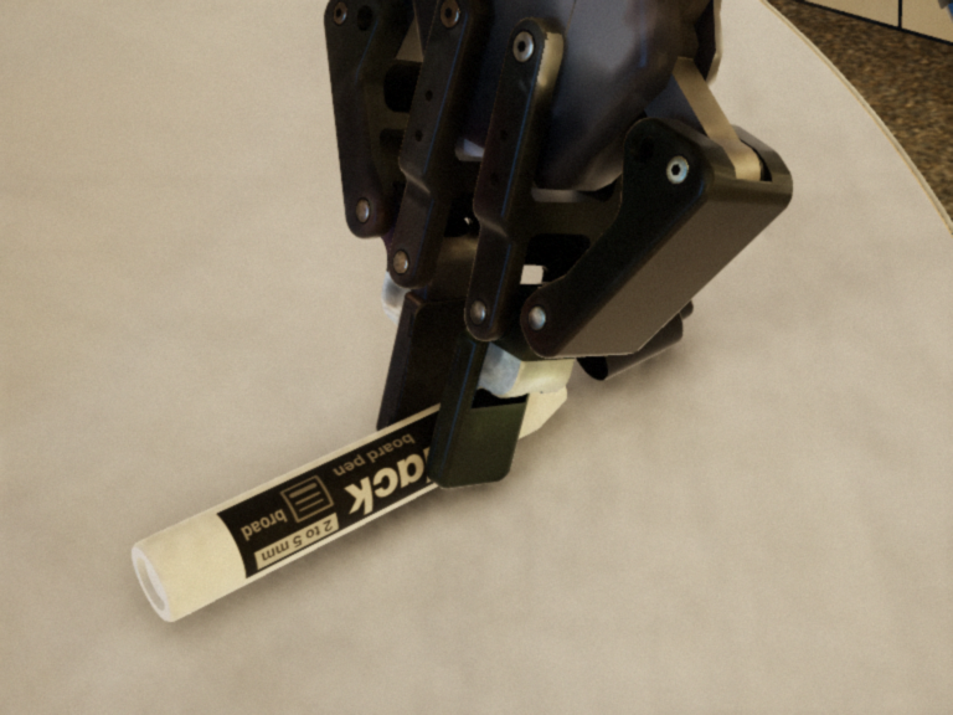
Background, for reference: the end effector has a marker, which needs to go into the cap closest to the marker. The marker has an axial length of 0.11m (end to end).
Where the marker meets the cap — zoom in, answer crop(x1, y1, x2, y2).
crop(520, 270, 650, 400)
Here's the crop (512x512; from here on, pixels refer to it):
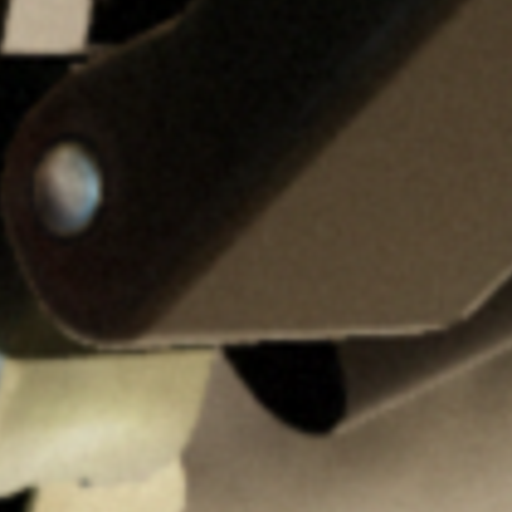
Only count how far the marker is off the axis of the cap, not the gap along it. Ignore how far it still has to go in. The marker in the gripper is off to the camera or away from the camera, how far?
Away from the camera, 3.2 mm.
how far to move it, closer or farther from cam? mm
closer, 3.2 mm
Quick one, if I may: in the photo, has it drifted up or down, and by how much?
Down, 2.7 mm
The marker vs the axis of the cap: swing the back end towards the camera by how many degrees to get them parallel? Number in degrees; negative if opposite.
-5.2
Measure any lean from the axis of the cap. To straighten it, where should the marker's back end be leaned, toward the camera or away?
It should be leaned away from the camera.
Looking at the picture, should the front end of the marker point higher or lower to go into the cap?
higher
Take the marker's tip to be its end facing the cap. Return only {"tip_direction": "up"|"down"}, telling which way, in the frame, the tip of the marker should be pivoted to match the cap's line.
{"tip_direction": "up"}
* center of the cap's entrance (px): (274, 330)
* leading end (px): (144, 461)
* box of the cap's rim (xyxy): [201, 226, 349, 433]
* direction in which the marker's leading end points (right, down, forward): [0.80, -0.37, 0.47]
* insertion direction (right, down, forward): [0.79, -0.47, 0.39]
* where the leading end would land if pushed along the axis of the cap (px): (277, 378)
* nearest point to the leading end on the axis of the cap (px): (140, 412)
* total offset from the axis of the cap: 0.0042 m
